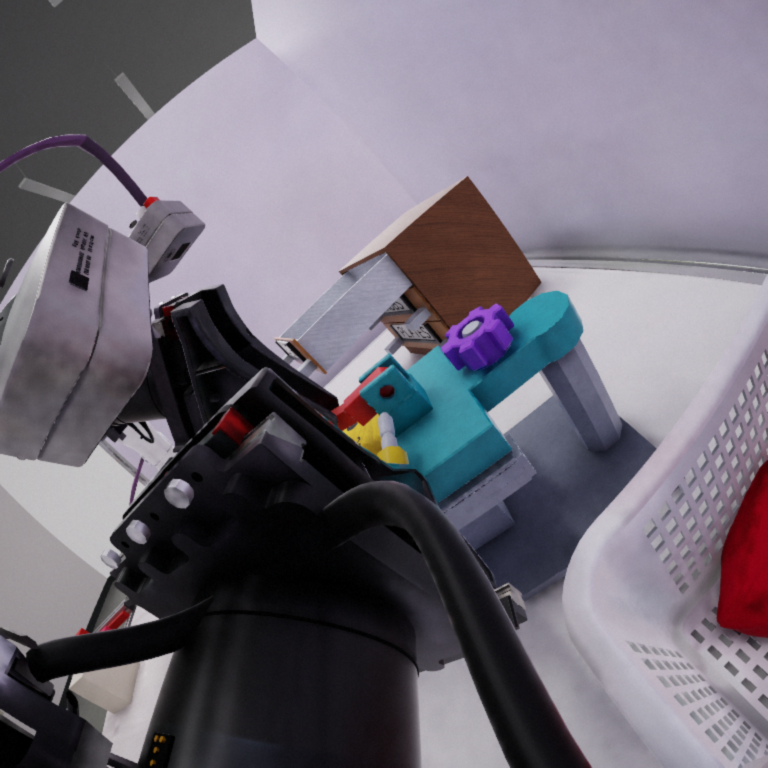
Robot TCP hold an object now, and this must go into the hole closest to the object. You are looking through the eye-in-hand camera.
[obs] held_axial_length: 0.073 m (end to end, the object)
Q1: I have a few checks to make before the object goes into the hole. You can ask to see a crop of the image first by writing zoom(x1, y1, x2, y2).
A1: zoom(330, 360, 430, 460)
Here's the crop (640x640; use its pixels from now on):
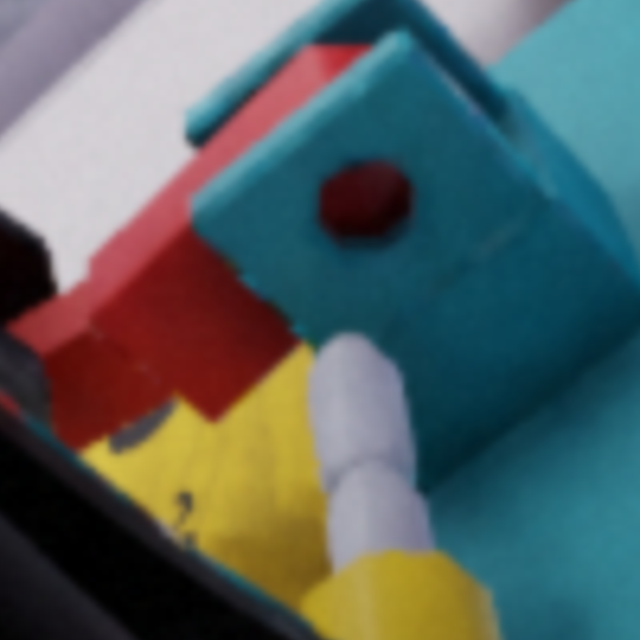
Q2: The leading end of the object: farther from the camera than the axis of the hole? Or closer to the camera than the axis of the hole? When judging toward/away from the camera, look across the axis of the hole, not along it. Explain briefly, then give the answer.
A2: Leading end at (348, 355), hole at (368, 212)
Gap along the axis ≈ 18.9 mm
Pushed straight in, it lands at (332, 262)
Its miss has a component of 43.0 px farther from the camera
Scale that way ≈ 9.2 px/mm
Offset = 43.0 / 9.2 = 4.7 mm
Answer: farther
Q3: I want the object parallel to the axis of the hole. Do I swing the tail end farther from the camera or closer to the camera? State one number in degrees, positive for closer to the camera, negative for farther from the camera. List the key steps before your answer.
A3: If it were straight, the object would be seen about 29° from end-on
It's seen about 39° from end-on
Its tail end leans 39 - 29 = 10° farther from the camera, so its leading end points closer to the camera
Answer: 10
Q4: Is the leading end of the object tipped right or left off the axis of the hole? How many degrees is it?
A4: 0°
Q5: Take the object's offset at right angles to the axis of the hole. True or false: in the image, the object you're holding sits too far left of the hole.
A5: True
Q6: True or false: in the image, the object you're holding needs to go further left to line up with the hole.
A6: False
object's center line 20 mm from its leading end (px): (373, 501)
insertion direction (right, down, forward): [-0.08, -0.41, 0.91]
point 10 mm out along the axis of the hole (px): (378, 258)
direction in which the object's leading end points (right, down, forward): [-0.11, -0.55, 0.83]
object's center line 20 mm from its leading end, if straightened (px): (367, 470)
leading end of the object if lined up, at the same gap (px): (387, 302)
